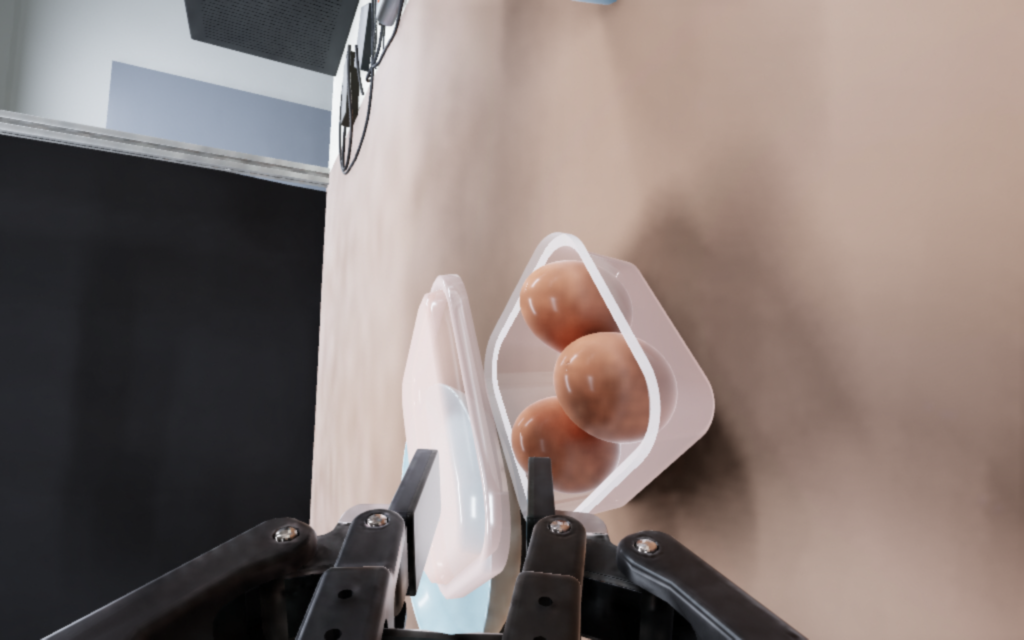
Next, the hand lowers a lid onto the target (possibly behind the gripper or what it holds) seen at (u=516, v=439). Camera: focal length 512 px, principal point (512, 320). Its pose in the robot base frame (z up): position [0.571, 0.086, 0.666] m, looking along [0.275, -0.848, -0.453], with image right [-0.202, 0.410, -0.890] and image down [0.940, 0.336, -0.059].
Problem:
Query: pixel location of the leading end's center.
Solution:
(454, 437)

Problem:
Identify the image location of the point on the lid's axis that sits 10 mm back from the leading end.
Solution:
(428, 440)

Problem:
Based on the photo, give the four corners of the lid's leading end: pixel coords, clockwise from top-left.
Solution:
(457, 247), (523, 557), (452, 604), (420, 378)

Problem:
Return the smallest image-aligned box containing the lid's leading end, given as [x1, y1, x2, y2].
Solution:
[420, 247, 523, 604]

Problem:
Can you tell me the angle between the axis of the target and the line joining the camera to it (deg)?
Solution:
63

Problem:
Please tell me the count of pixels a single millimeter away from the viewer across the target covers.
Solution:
1.1

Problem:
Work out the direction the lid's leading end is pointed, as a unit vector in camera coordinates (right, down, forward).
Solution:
[0.94, -0.03, 0.34]

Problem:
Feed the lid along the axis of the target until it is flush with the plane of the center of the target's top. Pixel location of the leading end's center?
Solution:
(515, 434)

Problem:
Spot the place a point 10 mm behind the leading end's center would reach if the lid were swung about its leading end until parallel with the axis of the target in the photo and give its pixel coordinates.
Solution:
(429, 439)

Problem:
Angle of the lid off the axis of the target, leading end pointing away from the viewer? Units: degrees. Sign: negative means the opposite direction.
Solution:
-8

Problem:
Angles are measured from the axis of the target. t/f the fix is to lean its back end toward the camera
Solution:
true

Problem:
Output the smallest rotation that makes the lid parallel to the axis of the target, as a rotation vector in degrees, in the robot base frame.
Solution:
[-5, -7, 0]

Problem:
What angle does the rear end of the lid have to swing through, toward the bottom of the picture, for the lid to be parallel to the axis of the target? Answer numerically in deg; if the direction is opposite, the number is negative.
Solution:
-4

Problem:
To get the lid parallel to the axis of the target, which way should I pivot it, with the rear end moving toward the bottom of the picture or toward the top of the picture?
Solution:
up

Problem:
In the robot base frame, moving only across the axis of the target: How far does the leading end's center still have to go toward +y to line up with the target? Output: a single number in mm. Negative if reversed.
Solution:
0.9

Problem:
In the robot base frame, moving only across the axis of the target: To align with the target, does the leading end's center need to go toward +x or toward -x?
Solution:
+x

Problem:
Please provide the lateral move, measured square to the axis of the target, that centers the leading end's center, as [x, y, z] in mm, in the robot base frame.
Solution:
[1.4, 0.9, 0.0]

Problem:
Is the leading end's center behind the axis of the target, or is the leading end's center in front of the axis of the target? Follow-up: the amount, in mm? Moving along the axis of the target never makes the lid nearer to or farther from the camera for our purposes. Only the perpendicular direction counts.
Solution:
0.0 mm

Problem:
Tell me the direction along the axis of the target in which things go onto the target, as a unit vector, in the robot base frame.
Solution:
[0.00, 0.00, -1.00]

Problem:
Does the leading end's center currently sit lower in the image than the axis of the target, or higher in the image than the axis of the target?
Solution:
higher
